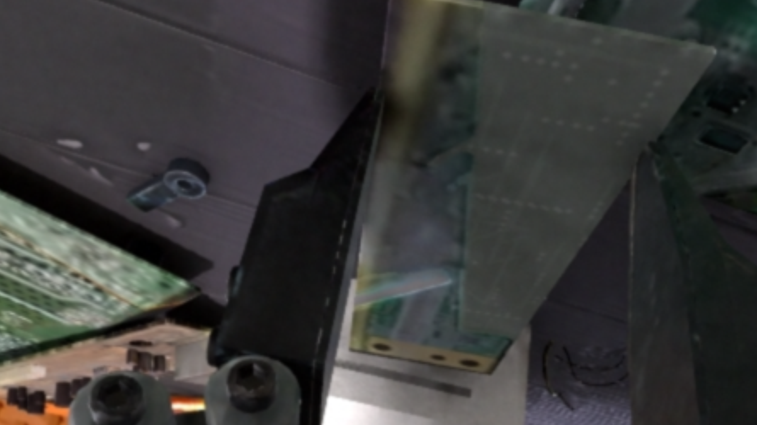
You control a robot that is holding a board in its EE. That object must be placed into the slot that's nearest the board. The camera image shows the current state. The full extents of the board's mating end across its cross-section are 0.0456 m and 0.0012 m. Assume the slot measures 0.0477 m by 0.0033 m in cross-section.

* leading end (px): [420, 361]
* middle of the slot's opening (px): [402, 377]
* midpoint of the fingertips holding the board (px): [512, 123]
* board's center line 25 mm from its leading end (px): [431, 334]
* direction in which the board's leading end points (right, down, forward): [-0.11, 0.33, 0.94]
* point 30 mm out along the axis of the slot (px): [428, 338]
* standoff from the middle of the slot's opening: 14 mm
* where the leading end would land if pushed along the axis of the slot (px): [408, 379]
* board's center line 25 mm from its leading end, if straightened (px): [443, 327]
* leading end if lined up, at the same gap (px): [414, 360]

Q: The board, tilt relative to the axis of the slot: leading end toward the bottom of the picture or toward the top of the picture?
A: up

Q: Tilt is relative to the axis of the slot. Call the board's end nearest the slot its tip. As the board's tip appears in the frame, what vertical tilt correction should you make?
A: Tip tilted down

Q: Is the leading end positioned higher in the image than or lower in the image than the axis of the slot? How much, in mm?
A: 0 mm

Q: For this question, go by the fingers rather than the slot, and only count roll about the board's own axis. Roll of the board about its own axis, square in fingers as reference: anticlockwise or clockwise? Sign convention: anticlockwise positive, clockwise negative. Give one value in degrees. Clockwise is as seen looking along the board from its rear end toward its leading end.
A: 1

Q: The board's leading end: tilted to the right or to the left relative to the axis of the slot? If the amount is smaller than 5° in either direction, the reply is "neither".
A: right
